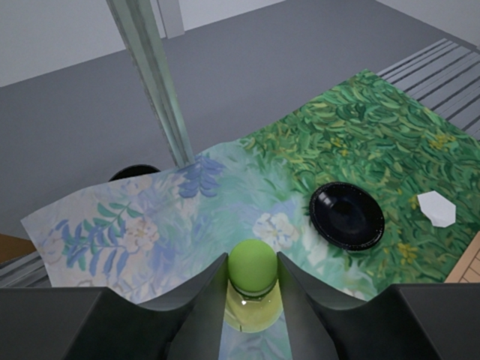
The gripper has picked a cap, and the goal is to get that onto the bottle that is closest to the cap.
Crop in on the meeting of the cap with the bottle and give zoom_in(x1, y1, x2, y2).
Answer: zoom_in(200, 230, 300, 330)
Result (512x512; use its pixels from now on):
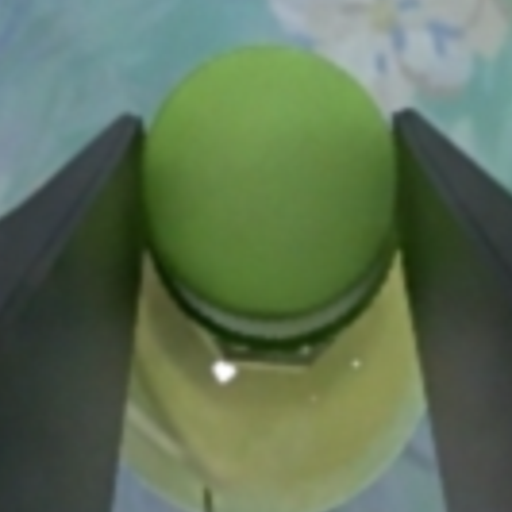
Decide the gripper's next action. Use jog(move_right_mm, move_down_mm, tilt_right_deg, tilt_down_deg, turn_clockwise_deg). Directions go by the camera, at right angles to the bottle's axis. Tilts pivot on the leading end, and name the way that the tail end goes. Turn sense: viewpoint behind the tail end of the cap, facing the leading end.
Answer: jog(0.5, 4.9, 4, 1, 0)
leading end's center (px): [271, 204]
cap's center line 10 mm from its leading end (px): [270, 189]
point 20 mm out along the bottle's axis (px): [283, 233]
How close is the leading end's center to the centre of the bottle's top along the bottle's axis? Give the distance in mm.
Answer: Unclear from nearly end-on: roughly 0 to 11 mm. A side view would settle it.
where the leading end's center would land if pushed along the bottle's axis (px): [267, 214]
